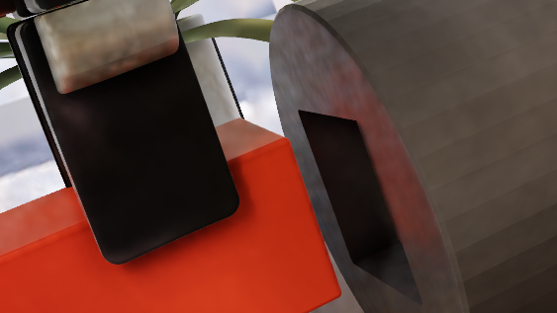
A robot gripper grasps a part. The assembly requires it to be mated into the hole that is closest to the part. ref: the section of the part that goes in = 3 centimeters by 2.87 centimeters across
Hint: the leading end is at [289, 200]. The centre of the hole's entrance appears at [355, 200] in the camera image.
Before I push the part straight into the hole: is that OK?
No. Roll the part 3° counterclockwise, as seen from its back end. Shift the part 4.7 mm down in the image. Then guide it straight in.
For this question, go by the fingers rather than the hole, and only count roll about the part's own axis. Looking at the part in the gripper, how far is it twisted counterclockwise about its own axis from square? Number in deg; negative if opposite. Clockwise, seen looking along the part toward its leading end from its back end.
-2
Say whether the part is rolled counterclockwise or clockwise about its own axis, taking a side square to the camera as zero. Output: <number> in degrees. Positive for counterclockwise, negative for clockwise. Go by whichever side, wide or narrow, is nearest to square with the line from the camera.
-18
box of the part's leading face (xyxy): [241, 115, 345, 297]
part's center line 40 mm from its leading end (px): [67, 297]
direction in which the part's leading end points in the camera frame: [0.88, -0.36, 0.31]
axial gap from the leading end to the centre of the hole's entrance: 11.4 mm
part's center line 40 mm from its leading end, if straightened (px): [67, 297]
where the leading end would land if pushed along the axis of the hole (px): [346, 175]
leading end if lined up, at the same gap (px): [298, 225]
